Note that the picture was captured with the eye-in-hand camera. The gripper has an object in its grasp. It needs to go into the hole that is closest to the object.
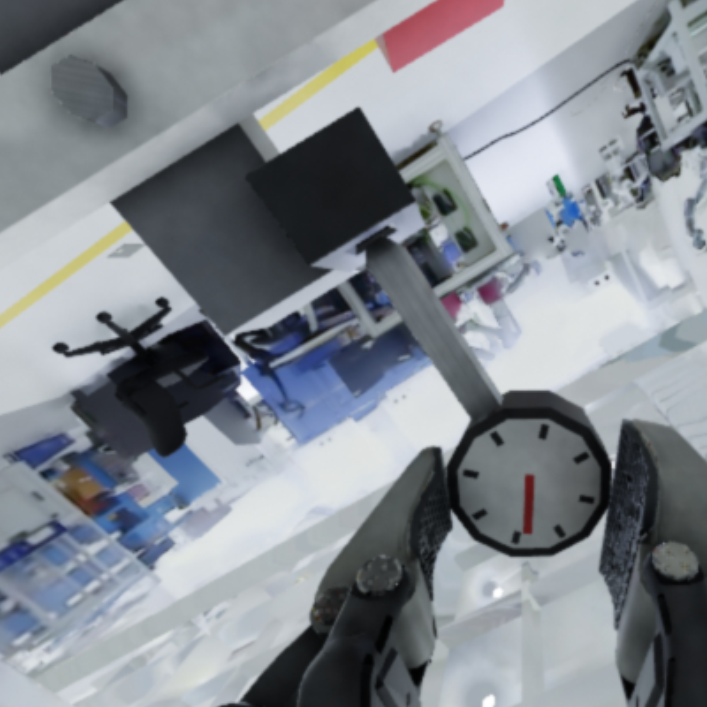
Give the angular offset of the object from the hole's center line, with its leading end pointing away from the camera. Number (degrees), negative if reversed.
+6
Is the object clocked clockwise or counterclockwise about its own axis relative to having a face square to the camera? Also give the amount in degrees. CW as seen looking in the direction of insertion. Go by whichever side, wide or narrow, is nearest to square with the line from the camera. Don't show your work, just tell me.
Counterclockwise, 14°
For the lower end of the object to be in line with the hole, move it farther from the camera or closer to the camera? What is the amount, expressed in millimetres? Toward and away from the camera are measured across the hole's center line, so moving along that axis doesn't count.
Unclear from this view: probably between 3.0 mm closer and 8.0 mm farther. A closer look or another angle would help.
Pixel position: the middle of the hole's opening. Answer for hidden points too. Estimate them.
(373, 240)
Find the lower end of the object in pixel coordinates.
(376, 242)
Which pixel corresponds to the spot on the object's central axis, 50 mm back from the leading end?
(488, 409)
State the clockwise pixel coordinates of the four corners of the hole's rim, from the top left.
(347, 250), (390, 224), (396, 230), (357, 254)
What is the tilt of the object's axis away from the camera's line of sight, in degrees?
76°
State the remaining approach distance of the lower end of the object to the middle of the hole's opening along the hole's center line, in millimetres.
1.3 mm
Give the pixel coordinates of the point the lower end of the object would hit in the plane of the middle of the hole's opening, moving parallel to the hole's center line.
(373, 236)
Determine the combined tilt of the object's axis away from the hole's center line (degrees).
6°
